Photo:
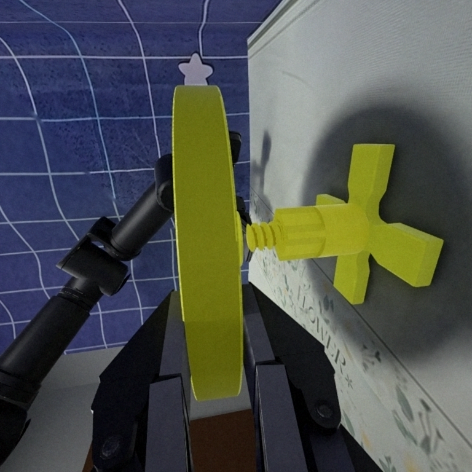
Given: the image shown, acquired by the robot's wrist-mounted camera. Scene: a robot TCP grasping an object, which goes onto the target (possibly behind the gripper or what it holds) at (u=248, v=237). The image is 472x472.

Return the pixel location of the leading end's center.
[238, 238]
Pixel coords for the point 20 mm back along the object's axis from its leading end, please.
[211, 240]
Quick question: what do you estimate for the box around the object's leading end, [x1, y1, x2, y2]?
[235, 211, 243, 266]
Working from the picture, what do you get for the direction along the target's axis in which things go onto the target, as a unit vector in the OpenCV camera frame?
[0.98, -0.09, 0.15]
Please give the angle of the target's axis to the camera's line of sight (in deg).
78
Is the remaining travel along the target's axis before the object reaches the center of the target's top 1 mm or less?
no
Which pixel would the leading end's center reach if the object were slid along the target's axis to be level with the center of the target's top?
[249, 237]
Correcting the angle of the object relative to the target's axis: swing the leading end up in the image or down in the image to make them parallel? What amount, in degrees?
1° up
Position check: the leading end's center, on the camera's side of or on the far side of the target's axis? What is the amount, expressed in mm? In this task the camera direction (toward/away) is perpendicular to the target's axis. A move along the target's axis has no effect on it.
Hard to tell from this view: probably between 16.0 mm to the camera's side and 0.0 mm. A closer look or another angle would help.
